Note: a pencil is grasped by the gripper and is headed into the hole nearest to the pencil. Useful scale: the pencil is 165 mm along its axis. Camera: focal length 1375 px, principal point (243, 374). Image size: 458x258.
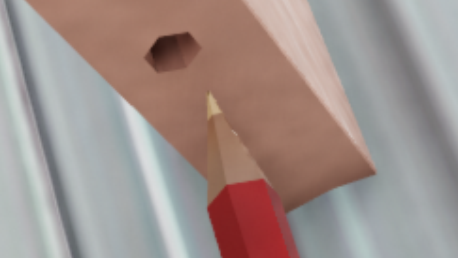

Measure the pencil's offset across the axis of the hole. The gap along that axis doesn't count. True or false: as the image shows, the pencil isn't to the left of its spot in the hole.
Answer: True
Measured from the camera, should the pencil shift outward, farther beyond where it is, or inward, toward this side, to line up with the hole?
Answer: Inward
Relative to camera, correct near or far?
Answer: Near
